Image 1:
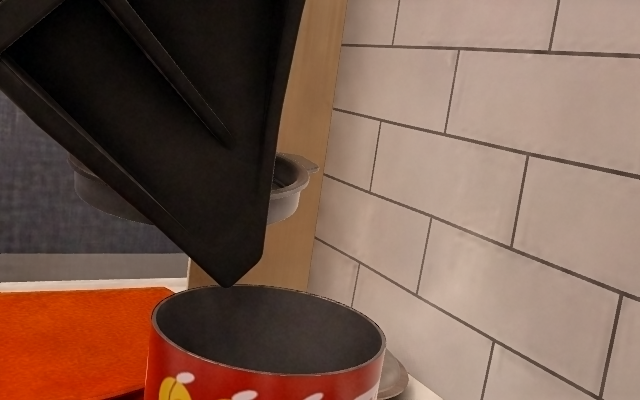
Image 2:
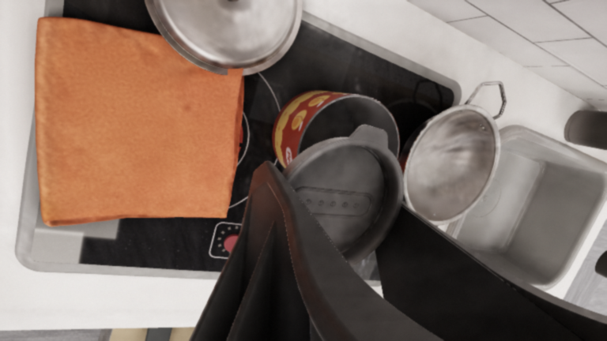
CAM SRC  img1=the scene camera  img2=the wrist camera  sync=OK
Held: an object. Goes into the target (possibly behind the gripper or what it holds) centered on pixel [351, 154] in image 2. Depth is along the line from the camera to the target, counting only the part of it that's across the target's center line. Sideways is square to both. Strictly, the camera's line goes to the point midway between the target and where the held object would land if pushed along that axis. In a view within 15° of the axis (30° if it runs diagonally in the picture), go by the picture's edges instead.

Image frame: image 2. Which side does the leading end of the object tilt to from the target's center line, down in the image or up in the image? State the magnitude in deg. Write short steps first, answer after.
Leading end at (331, 202)
10 mm back along its center line: (343, 213)
If it were straight, that would be at (341, 211)
The difference has a component of 0.6 px down in the image
At about 2.36 px/mm, that's 0.6 / 2.36 = 0.3 mm
Its back end leans asin(0.3 / 10) = 2° that way, so its leading end points up in the image
Answer: Up, 2 degrees

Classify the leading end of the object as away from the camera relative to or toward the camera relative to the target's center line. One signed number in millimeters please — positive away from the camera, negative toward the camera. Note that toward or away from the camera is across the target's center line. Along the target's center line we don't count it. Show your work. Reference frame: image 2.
Image 2: leading end at (331, 202), target at (351, 154)
Image 1: leading end at (190, 193), target at (270, 322)
Let g be the gap along the axis, d the offset away from image 2's camera, and s the offset downward in image 2
s ≈ 25.4 mm
In image 2 it looks 2.1 mm out along the axis: 0.54 g + 0.83 d - 0.12 s = 2.1
In image 1 it looks 32.7 mm out along the axis: 0.93 g - 0.35 d - 0.06 s = 32.7
Solving: g = 31.4 mm, d = -14.3 mm
Answer: -14.3

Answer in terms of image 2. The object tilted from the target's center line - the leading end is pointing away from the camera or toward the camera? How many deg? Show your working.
If it were straight, the object would be seen about 35° from end-on
It's seen about 42° from end-on
Its back end leans 42 - 35 = 7° away from the camera, so its leading end points toward the camera
Answer: Toward, 7 degrees
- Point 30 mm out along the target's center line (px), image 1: (285, 218)
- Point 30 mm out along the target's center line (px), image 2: (382, 169)
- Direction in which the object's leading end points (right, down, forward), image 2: [-0.42, -0.37, 0.83]
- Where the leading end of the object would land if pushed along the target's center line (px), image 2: (306, 179)
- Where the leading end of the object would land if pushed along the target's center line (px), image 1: (178, 298)
